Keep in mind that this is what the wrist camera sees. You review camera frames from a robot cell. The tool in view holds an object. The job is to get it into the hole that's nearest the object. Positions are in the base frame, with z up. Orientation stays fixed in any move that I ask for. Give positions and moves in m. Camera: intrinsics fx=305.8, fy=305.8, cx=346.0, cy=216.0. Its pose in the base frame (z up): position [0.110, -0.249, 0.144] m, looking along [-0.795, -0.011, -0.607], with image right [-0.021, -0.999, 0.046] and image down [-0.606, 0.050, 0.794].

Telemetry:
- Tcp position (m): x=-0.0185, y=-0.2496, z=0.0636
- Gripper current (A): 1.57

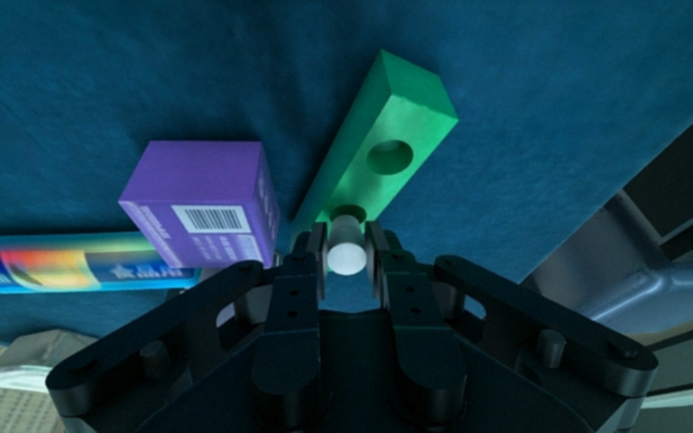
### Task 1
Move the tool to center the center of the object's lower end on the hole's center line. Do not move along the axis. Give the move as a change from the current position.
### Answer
x=0.0034, y=-0.0017, z=0.0000
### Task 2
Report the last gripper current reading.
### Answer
1.57 A
